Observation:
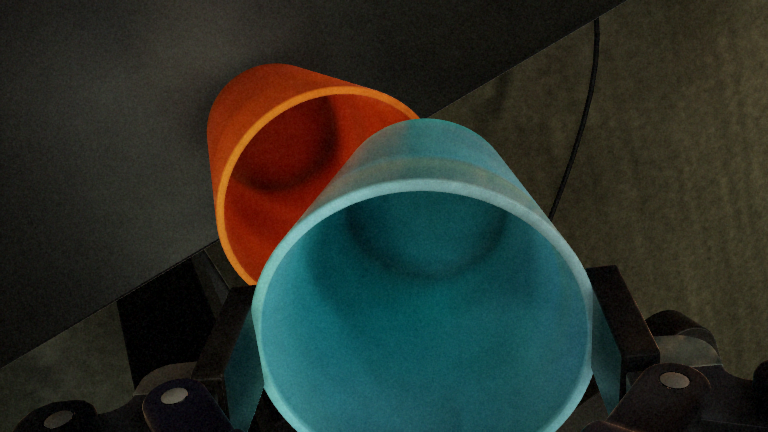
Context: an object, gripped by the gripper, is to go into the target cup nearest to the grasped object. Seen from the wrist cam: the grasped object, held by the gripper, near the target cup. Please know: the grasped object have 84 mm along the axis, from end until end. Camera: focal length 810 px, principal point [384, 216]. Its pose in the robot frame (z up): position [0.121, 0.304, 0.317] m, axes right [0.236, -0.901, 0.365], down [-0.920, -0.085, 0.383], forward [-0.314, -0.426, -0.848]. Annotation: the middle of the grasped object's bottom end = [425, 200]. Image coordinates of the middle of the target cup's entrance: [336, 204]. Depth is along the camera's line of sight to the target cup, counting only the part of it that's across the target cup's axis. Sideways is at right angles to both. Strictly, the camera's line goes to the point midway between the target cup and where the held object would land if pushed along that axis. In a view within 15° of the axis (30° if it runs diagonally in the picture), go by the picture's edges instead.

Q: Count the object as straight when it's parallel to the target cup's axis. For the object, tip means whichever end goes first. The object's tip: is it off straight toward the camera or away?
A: Away, by 17°.
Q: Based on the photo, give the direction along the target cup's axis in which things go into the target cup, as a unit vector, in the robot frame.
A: [0.00, 0.00, -1.00]
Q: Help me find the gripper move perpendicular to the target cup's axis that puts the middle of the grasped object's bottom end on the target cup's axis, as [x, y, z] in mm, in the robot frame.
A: [-10.0, 22.7, 0.0]
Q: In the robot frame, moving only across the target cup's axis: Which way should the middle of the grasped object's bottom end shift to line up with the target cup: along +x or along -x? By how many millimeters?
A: -x, 10 mm
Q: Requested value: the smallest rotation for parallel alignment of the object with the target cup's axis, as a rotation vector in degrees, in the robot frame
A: [24, 5, 0]
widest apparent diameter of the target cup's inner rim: 225 px
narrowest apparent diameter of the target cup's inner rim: 197 px
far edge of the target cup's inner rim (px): [402, 268]
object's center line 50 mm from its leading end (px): [424, 273]
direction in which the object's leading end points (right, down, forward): [0.05, -0.40, 0.92]
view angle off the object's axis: 22 degrees
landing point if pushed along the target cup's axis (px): [405, 183]
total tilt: 24 degrees
